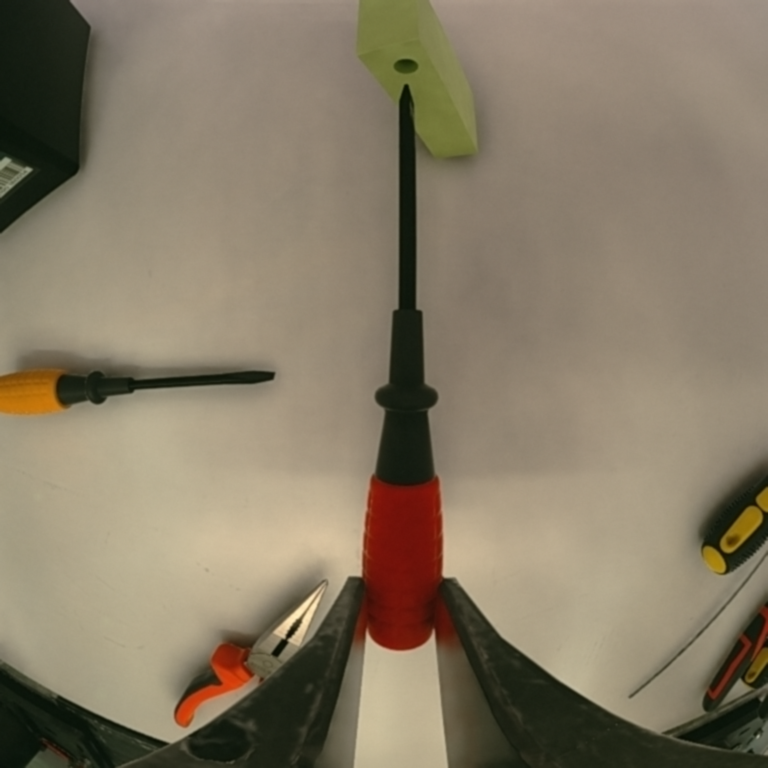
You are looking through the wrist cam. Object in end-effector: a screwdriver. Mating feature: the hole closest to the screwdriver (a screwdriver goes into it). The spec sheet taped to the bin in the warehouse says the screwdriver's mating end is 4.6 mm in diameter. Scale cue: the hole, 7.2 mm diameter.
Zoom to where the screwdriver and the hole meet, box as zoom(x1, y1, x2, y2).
zoom(350, 50, 490, 190)
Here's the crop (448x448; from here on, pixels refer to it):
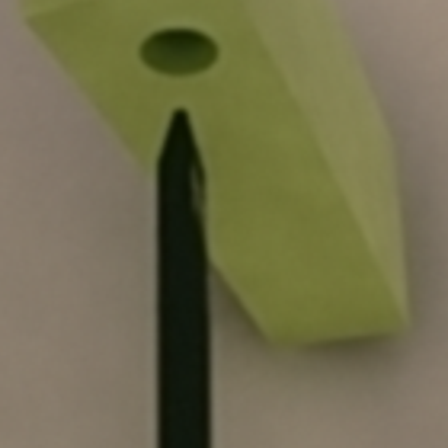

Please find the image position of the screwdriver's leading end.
(180, 111)

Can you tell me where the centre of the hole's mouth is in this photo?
(179, 52)

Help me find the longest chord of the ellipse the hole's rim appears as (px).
80 px

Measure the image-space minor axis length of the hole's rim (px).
48 px

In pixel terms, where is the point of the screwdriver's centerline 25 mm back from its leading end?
(183, 347)

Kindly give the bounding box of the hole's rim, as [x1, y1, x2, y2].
[138, 28, 219, 75]

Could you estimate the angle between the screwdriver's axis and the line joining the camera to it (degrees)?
54 degrees

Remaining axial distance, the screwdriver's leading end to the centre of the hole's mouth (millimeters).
5.9 mm

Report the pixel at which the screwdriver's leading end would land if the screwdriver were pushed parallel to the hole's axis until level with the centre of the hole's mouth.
(179, 65)

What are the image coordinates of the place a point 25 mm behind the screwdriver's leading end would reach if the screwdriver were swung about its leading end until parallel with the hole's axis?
(184, 341)

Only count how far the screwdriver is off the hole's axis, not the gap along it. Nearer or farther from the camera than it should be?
farther

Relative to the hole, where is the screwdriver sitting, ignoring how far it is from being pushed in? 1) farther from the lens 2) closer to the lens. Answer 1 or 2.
1

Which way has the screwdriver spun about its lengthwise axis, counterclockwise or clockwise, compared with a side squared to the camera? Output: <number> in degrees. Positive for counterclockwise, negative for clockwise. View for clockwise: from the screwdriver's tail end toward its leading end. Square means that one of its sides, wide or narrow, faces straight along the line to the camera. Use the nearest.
20

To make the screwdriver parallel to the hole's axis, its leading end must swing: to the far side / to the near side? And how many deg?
far side, 3 degrees

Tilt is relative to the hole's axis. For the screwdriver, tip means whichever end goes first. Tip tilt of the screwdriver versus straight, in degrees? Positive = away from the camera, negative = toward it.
-3°

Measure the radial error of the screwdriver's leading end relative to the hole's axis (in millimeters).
1.9 mm
